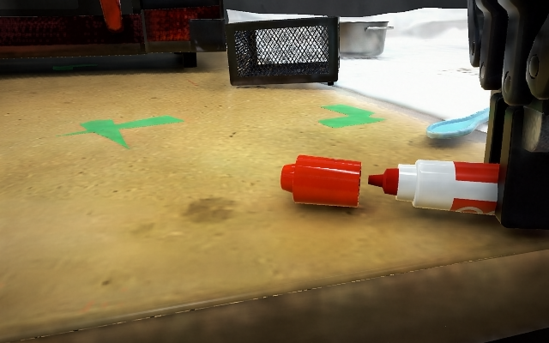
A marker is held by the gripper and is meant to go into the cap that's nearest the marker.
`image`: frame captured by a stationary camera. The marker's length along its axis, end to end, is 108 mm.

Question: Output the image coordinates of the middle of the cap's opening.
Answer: [359, 184]

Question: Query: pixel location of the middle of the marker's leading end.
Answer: [368, 179]

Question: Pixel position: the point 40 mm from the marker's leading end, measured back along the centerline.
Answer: [491, 189]

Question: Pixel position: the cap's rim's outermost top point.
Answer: [361, 165]

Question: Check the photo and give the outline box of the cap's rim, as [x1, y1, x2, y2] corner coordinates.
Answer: [357, 165, 361, 203]

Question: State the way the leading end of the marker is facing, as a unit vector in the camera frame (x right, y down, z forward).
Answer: [-0.97, -0.07, 0.23]

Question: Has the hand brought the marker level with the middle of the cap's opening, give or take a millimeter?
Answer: No

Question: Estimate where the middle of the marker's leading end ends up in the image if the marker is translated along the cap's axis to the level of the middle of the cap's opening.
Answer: [360, 179]
